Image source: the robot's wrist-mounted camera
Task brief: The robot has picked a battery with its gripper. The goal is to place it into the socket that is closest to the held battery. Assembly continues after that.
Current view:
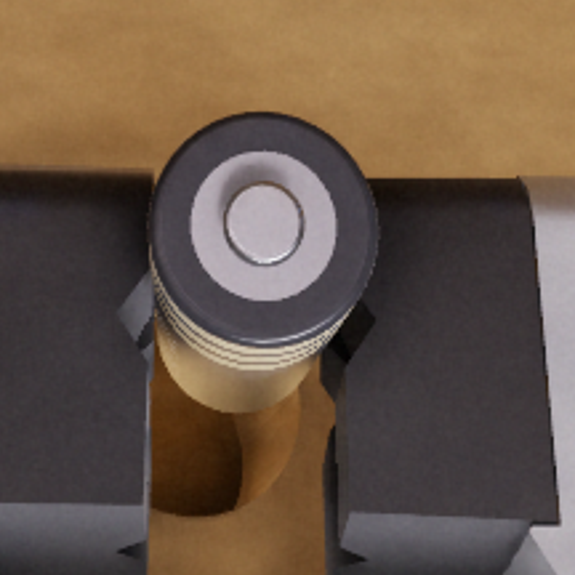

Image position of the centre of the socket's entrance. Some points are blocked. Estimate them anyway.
[185, 391]
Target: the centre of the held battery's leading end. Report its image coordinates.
[236, 328]
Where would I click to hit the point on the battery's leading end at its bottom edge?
[239, 413]
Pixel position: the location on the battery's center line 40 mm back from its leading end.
[259, 236]
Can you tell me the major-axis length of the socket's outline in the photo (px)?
249 px
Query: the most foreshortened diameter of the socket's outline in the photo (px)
221 px
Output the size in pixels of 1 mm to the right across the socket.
14.4
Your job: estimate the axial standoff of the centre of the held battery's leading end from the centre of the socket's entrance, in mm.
10.0 mm
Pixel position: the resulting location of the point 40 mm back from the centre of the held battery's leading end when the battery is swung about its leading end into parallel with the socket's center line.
[471, 36]
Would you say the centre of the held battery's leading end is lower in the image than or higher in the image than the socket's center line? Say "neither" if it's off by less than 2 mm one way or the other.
neither
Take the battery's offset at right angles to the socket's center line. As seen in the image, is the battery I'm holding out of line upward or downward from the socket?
upward
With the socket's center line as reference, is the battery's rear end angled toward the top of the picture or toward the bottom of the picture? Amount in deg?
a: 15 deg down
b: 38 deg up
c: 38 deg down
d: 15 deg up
a
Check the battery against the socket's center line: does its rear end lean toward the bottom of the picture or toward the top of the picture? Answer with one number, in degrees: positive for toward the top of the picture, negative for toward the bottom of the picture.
-15
